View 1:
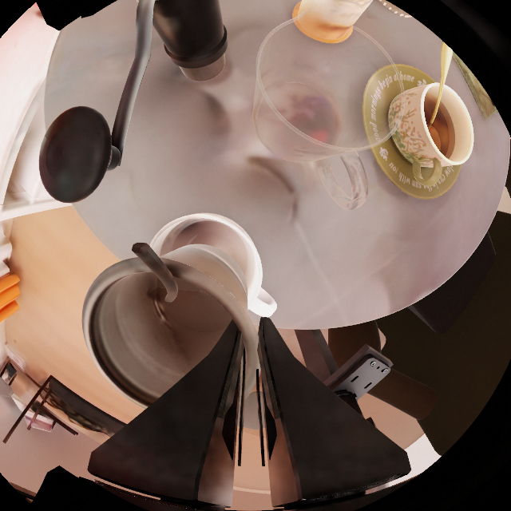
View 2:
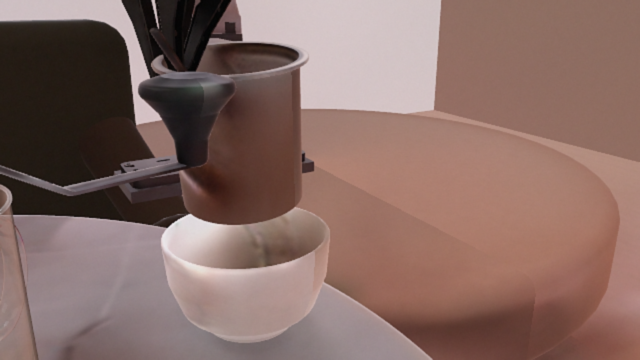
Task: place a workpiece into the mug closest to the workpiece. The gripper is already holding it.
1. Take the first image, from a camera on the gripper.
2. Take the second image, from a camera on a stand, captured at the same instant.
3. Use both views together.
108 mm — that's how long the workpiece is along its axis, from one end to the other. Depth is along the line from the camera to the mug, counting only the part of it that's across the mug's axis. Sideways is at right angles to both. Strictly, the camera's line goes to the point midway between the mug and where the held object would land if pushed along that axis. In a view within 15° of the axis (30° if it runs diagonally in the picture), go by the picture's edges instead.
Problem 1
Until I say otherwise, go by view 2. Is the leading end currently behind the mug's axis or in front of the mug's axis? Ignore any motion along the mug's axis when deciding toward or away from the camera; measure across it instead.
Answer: Behind
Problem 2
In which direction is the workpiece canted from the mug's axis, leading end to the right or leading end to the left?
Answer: Right
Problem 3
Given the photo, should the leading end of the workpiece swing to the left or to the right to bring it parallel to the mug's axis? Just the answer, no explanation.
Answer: Left
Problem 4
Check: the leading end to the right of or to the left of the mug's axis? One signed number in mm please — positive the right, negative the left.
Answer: -0.8
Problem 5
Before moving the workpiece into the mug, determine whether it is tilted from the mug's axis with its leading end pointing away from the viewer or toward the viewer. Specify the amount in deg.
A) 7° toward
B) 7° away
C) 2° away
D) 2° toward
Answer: B
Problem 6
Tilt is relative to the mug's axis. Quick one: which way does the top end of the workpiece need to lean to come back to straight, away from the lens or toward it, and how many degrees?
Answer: Away from the lens, 7°
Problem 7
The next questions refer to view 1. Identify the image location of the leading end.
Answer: x=200, y=291
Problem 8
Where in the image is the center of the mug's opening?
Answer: x=201, y=276
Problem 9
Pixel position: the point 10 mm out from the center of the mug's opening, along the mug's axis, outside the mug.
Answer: x=198, y=280
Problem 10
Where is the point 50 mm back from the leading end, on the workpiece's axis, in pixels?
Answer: x=181, y=320
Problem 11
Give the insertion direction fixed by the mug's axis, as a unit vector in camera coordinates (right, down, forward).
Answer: [-0.05, -0.30, 0.95]
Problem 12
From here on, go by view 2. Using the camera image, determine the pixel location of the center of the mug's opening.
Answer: x=246, y=231
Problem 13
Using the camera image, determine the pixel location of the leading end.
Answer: x=243, y=196
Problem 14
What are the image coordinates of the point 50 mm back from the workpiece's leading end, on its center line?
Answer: x=237, y=117
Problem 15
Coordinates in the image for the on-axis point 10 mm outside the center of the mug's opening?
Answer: x=246, y=216
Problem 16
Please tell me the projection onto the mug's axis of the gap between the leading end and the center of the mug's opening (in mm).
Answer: 21.8 mm
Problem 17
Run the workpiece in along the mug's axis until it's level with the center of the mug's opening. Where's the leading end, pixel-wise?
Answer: x=245, y=229
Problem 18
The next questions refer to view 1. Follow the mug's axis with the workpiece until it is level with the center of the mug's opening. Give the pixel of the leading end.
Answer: x=204, y=279
